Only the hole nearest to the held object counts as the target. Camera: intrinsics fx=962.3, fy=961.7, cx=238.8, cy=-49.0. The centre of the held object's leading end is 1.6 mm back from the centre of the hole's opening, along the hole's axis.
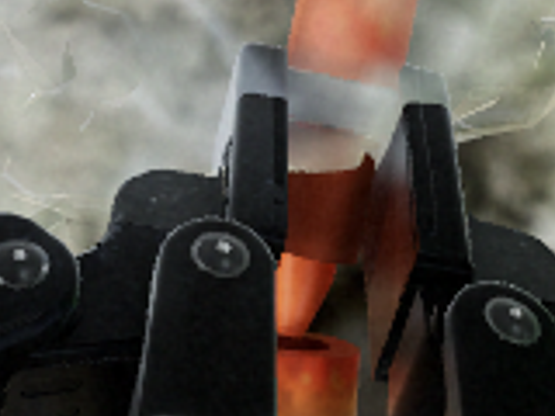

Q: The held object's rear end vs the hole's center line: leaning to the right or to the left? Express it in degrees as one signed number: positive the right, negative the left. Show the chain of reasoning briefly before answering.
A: Leading end at (289, 332)
10 mm back along its center line: (304, 260)
If it were straight, that would be at (294, 257)
The difference has a component of 9.7 px to the right
At about 7.14 px/mm, that's 9.7 / 7.14 = 1.4 mm
Its rear end leans asin(1.4 / 10) = 8° that way, so its leading end points to the left
Answer: +8
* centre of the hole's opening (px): (292, 342)
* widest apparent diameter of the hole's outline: 76 px
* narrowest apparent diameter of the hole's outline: 15 px
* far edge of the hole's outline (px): (293, 335)
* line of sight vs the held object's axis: 76 degrees
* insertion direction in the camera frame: [-0.08, 0.98, -0.20]
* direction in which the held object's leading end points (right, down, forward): [-0.21, 0.97, -0.11]
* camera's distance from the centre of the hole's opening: 14.6 cm
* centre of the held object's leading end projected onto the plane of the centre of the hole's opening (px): (288, 344)
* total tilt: 9 degrees
